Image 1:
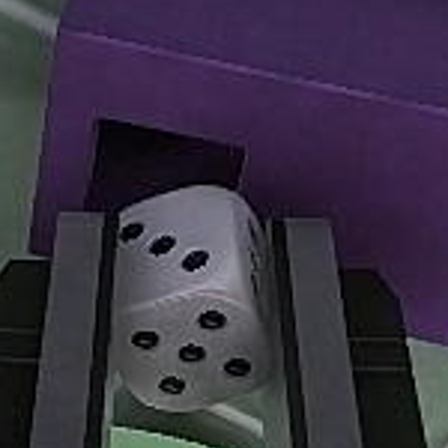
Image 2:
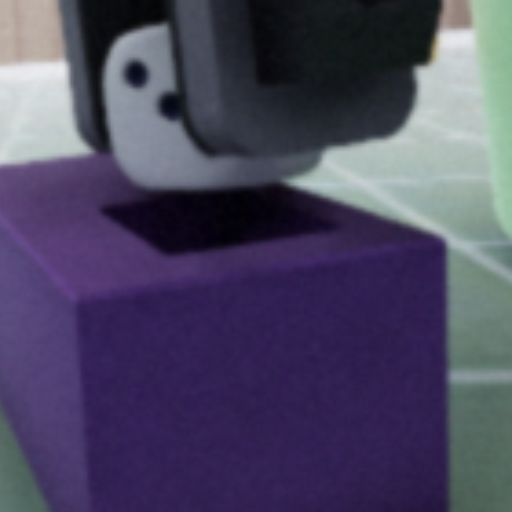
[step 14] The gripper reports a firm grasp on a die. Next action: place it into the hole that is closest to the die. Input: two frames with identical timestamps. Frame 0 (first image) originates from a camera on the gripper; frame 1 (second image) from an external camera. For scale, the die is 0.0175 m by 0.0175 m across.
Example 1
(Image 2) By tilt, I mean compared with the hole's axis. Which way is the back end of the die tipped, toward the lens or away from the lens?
Away from the lens
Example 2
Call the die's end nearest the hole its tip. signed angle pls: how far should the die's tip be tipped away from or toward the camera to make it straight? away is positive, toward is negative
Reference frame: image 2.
+7°
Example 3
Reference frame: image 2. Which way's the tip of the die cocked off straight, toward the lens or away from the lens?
Toward
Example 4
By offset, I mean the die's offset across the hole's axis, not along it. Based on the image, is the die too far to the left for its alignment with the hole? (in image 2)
No
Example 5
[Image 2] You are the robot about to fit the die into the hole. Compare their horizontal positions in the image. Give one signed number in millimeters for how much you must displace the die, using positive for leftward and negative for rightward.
+1.7 mm
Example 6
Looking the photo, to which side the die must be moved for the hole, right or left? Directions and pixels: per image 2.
Left
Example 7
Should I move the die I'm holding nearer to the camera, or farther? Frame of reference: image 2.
I should move it nearer.
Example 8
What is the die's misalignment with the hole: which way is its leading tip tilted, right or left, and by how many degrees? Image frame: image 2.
Right, 4 degrees
